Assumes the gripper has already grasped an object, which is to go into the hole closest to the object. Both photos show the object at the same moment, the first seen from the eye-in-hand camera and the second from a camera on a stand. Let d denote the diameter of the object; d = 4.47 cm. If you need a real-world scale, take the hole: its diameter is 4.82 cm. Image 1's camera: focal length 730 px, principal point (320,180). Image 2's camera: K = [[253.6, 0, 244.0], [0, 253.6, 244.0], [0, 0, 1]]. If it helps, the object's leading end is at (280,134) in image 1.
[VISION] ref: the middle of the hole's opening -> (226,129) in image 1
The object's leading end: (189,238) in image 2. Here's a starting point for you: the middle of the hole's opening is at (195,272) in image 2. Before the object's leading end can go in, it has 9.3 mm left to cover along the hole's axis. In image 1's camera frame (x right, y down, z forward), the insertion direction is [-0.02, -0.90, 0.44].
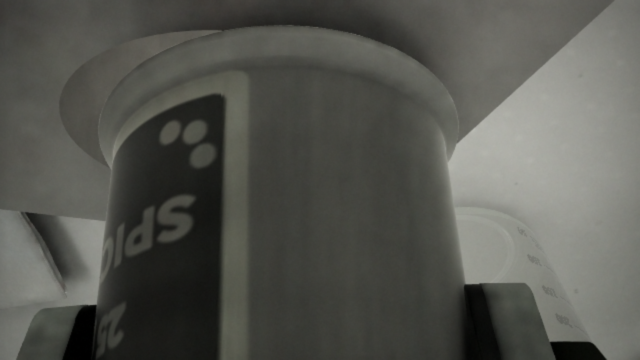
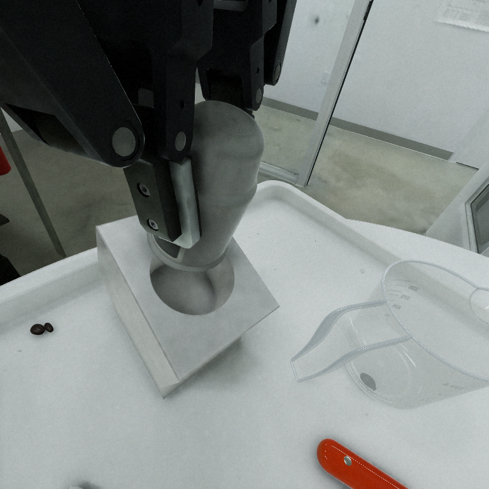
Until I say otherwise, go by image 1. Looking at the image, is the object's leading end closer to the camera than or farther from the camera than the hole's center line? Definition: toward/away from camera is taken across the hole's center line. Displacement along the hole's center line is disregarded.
Closer

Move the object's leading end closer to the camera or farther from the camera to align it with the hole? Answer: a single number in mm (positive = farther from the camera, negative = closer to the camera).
15.2

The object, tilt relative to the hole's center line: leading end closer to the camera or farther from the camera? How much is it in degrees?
Farther, 5 deg

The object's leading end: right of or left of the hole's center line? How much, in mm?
Right, 7.5 mm

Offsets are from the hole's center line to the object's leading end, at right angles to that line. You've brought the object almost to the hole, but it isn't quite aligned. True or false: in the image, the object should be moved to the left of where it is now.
True
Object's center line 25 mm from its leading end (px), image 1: (284,321)
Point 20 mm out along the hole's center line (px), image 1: (221,253)
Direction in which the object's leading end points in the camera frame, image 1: [-0.04, -0.86, 0.51]
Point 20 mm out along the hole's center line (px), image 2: (205,256)
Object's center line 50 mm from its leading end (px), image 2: (213,168)
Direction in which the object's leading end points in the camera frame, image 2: [-0.36, 0.55, 0.76]
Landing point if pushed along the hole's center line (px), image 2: (185,246)
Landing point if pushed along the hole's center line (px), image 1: (281,74)
